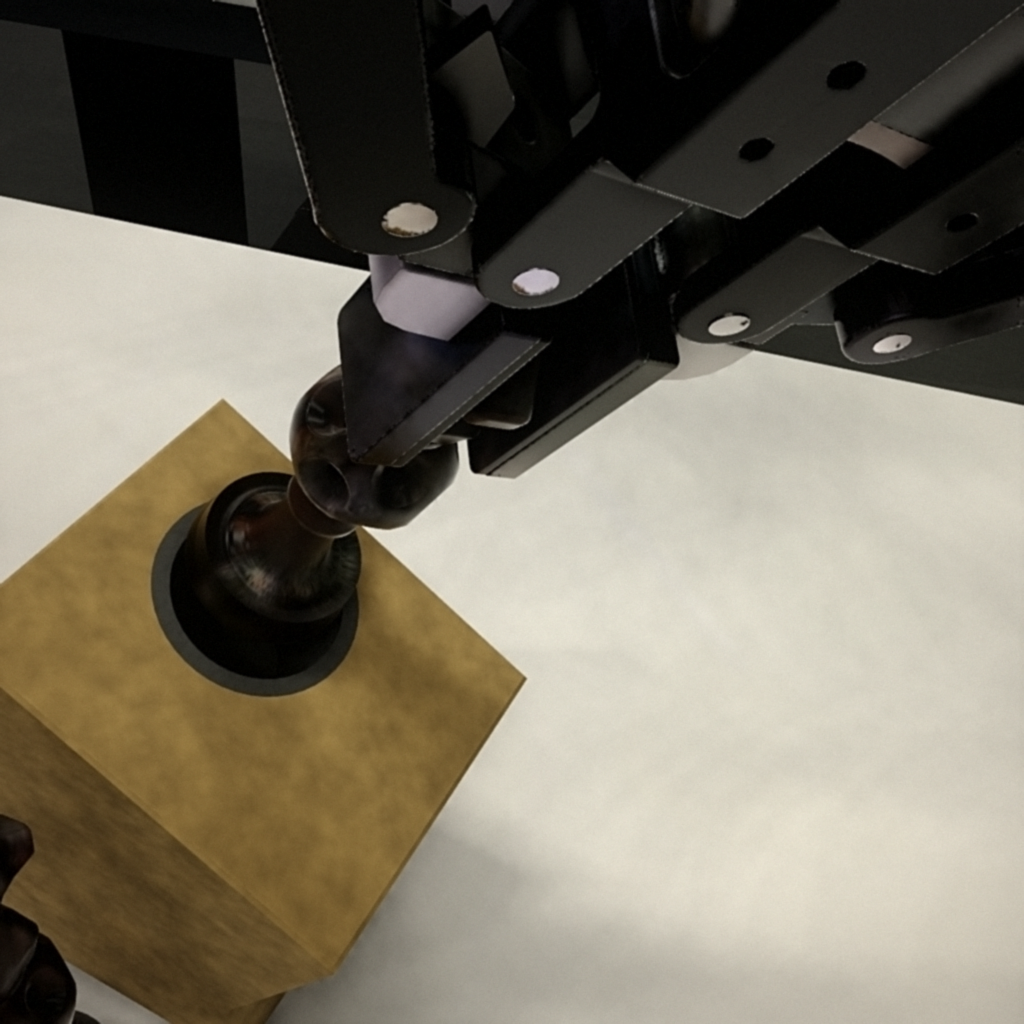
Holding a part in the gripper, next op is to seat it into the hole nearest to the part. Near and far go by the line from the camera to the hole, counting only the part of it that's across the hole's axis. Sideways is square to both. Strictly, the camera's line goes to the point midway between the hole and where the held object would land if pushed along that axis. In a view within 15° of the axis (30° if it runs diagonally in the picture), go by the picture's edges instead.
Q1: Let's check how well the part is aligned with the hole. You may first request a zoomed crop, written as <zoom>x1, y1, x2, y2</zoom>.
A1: <zoom>30, 390, 440, 800</zoom>
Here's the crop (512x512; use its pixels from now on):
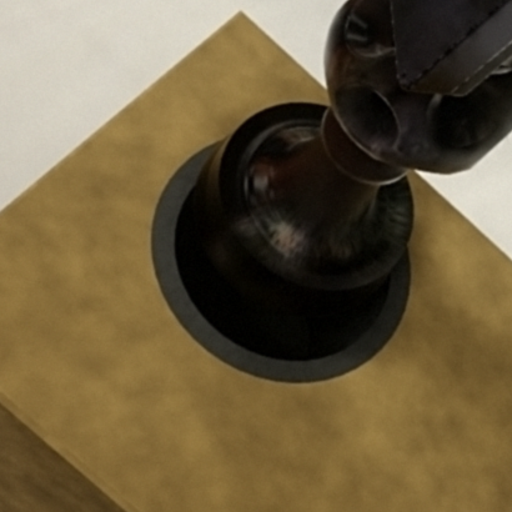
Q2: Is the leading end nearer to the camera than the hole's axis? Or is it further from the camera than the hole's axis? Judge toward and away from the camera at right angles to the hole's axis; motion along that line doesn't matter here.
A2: further
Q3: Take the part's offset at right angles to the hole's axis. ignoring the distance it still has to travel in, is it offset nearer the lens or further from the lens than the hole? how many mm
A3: further from the lens, 4.8 mm
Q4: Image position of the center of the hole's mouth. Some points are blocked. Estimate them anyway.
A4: [286, 253]
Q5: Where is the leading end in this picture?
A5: [296, 219]
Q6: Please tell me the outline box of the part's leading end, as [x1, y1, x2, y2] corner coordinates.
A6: [190, 125, 393, 319]
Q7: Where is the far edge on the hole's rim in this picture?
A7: [349, 183]
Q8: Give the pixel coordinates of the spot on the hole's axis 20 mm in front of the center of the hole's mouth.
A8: [341, 194]
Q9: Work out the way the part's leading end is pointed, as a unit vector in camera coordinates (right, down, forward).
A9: [-0.52, 0.43, 0.73]
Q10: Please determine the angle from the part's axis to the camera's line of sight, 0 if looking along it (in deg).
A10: 32.2°
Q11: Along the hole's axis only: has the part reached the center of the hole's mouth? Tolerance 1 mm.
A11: yes
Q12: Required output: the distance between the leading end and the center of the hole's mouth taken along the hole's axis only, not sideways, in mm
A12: 0.6 mm
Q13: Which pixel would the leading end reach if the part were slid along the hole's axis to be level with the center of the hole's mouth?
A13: [294, 221]
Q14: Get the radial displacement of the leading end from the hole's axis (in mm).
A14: 5.3 mm
